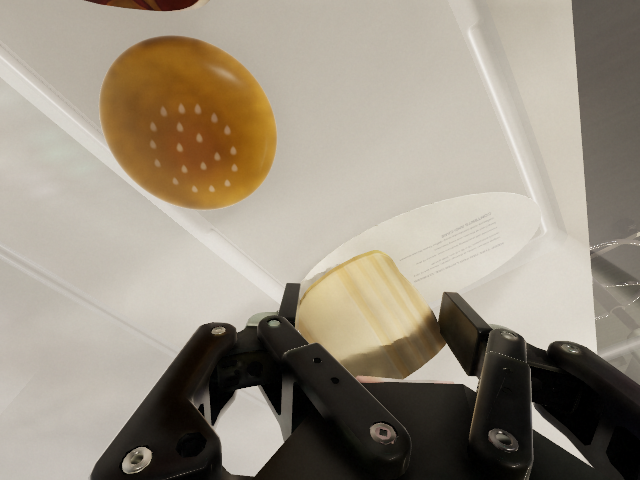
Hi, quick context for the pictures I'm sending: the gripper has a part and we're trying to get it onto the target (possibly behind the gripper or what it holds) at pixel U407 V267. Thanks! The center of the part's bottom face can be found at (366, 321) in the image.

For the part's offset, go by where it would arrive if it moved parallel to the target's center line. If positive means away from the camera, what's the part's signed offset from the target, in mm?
+3.9 mm
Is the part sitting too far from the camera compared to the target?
Yes
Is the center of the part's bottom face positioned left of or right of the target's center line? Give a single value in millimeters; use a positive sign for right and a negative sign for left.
-29.4
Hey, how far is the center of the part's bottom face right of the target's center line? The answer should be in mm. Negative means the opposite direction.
-29.4
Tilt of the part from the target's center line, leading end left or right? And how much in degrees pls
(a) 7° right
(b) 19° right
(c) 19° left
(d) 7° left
d
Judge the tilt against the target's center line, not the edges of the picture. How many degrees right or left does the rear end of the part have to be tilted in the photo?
7° left.
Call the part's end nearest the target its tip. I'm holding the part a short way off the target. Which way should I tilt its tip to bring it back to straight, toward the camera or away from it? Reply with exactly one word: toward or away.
toward
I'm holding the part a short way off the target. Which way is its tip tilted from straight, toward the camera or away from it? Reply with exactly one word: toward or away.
away
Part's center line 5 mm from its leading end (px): (368, 325)
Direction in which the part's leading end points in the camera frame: [-0.01, -0.17, 0.99]
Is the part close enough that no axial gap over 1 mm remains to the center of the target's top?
No
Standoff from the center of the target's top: 28.3 mm
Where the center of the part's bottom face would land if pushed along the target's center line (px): (359, 284)
